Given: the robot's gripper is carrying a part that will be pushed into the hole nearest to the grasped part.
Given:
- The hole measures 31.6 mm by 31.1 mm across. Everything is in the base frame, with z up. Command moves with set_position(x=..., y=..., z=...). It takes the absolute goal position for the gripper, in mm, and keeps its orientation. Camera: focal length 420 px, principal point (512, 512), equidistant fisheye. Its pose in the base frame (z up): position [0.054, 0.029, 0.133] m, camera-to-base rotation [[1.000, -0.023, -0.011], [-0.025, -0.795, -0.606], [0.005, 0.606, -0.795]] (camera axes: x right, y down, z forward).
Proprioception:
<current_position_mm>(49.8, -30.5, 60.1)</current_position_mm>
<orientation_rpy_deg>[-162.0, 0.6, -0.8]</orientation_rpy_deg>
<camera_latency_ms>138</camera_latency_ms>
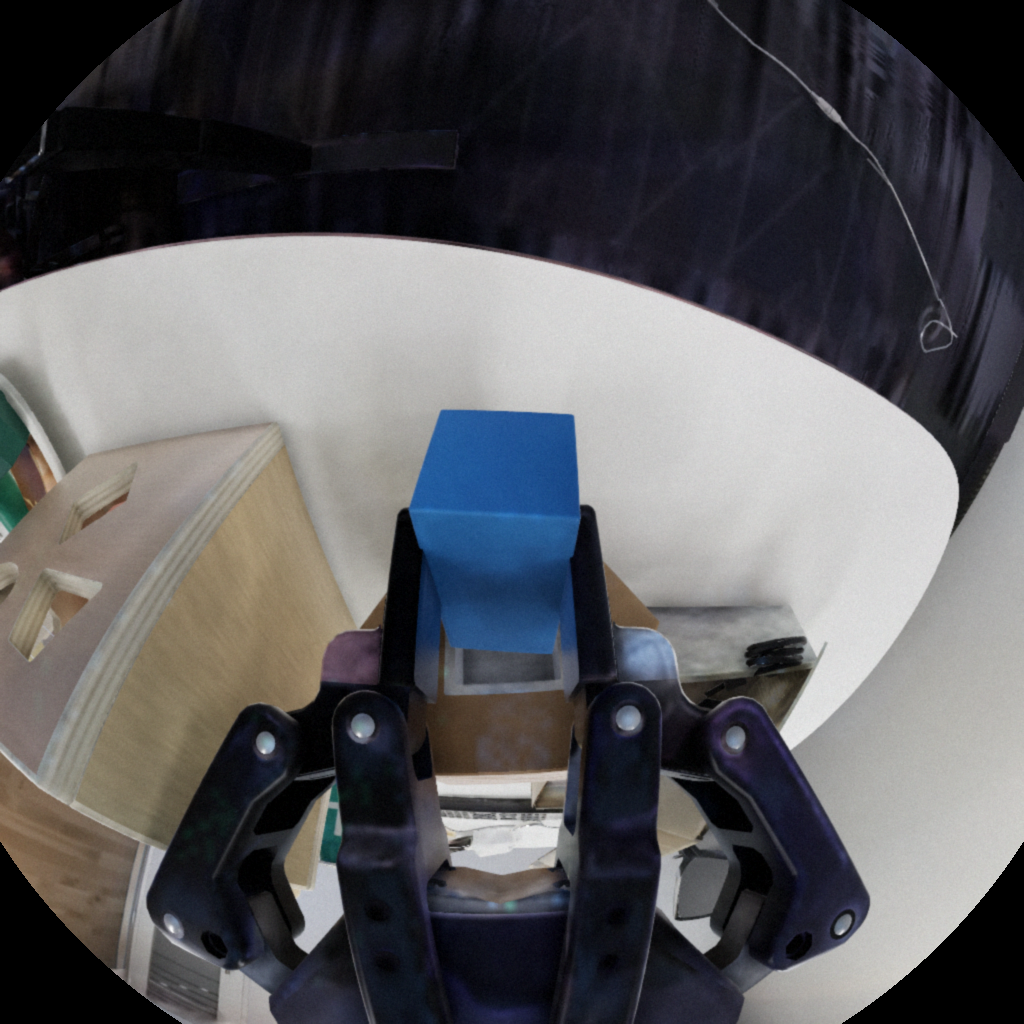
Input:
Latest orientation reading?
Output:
[-162.0, 0.6, -0.8]

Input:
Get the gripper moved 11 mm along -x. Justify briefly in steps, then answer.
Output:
Now at (49.8, -30.5, 60.1)
Move by (-11.0, 0.0, 0.0)
x: 49.8 - 11.0 = 38.8
y: -30.5 + 0.0 = -30.5
z: 60.1 + 0.0 = 60.1
Answer: set_position(x=38.8, y=-30.5, z=60.1)
